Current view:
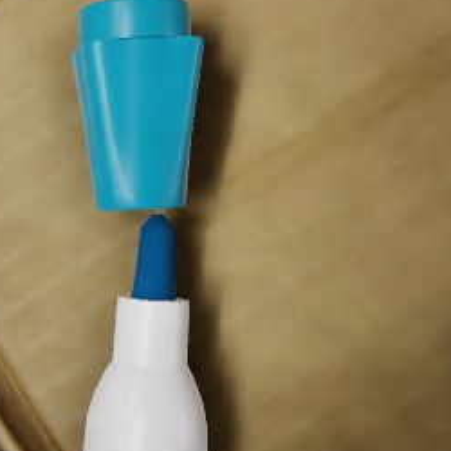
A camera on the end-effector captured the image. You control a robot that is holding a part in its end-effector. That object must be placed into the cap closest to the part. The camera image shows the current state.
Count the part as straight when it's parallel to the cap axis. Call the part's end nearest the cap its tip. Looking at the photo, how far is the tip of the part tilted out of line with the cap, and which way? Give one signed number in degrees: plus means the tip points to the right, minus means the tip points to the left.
5°
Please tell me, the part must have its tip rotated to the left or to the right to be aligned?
To the left.
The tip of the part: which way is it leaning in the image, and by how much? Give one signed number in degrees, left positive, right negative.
-5°
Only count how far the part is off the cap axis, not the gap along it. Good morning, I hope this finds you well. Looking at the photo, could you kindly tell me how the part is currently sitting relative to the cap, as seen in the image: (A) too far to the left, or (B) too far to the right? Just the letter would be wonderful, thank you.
B
